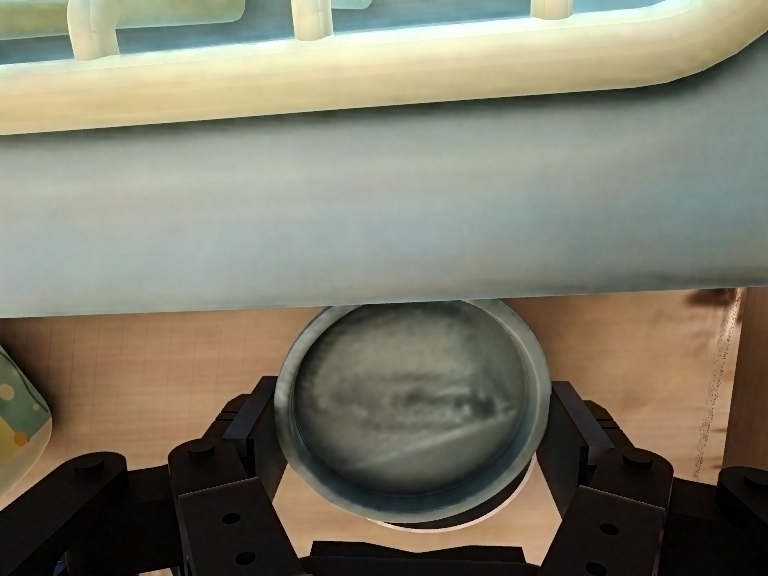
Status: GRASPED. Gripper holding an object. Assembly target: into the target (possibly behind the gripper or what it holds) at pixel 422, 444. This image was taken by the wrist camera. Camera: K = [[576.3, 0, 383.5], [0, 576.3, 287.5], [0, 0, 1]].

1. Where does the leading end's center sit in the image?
[410, 393]
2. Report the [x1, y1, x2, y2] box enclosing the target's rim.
[315, 346, 534, 529]
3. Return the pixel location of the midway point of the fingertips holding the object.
[413, 413]
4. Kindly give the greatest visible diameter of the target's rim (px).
220 px
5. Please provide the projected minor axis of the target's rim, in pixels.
181 px
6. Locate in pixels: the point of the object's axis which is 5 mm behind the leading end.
[413, 403]
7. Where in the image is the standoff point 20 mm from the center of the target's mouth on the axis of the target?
[422, 495]
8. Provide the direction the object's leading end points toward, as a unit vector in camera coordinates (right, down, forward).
[-0.07, -0.34, 0.94]
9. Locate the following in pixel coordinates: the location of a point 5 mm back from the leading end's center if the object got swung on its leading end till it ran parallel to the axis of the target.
[410, 404]
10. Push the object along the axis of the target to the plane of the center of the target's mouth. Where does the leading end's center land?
[411, 380]
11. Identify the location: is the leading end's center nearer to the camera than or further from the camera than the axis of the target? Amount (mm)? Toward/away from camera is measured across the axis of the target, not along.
Nearer, 19.7 mm
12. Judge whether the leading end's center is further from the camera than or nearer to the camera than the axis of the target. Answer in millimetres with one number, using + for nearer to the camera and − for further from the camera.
19.7
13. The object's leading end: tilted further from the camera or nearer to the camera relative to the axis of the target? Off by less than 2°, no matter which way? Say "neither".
neither
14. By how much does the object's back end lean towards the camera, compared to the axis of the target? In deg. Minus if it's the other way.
2
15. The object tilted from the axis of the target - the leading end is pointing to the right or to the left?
Left
